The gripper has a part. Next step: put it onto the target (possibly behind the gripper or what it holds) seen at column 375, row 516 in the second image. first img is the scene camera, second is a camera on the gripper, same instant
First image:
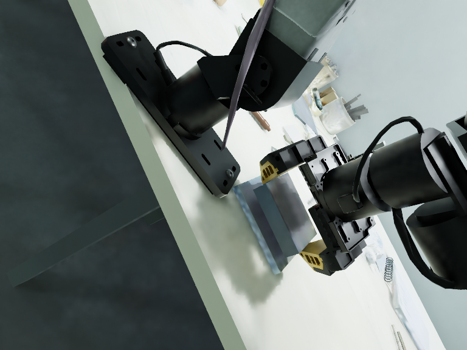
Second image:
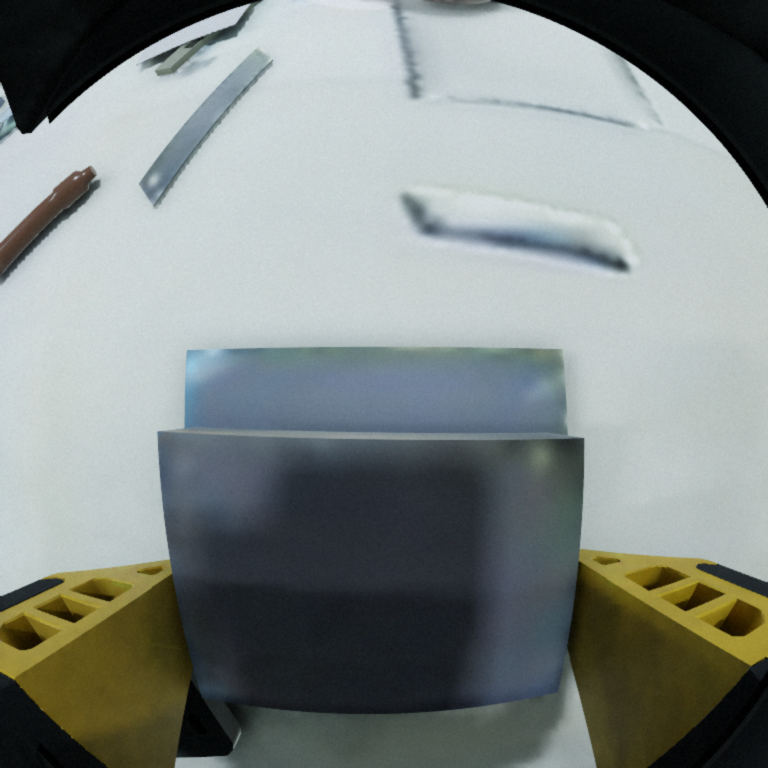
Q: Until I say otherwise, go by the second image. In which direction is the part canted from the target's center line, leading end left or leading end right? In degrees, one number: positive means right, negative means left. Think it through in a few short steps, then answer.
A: Leading end at x=374, y=563
10 mm back along its center line: x=374, y=579
If it were straight, that would be at x=374, y=576
The difference has a component of 0.5 px right
At about 4.38 px/mm, that's 0.5 / 4.38 = 0.1 mm
Its back end leans asin(0.1 / 10) = 1° that way, so its leading end points left
Answer: -1
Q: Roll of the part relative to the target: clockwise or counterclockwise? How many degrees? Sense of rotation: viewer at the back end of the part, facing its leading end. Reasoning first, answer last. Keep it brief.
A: Across its leading end, its midline runs from x=204, y=554 to x=545, y=550
Matched to the target, that would run from x=204, y=554 to x=545, y=550
So it's rolled about 0°
Answer: 0°
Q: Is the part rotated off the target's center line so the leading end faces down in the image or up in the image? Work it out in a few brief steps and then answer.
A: Leading end at x=374, y=563
10 mm back along its center line: x=374, y=579
If it were straight, that would be at x=374, y=576
The difference has a component of 2.8 px down in the image
At about 3.94 px/mm, that's 2.8 / 3.94 = 0.7 mm
Its back end leans asin(0.7 / 10) = 4° that way, so its leading end points up in the image
Answer: up
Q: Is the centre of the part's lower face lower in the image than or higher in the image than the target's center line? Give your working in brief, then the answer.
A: Leading end at x=374, y=563, target at x=375, y=516
Gap along the axis ≈ 14.6 mm
Pushed straight on, it lands at x=375, y=547
Its miss has a component of 30.5 px down in the image
Scale that way ≈ 3.32 px/mm
Offset = 30.5 / 3.32 = 9.2 mm
Answer: lower
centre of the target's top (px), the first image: x=273, y=217
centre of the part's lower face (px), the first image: x=280, y=214
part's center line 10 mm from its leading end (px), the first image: x=286, y=212
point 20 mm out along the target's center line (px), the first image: x=286, y=211
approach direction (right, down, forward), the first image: [-0.77, 0.41, 0.49]
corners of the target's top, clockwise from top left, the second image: x=186, y=349, x=563, y=345, x=557, y=644, x=201, y=649
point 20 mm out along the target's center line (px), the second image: x=375, y=533
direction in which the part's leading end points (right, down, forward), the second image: [-0.02, 0.05, 1.00]
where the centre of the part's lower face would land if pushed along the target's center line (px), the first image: x=271, y=218
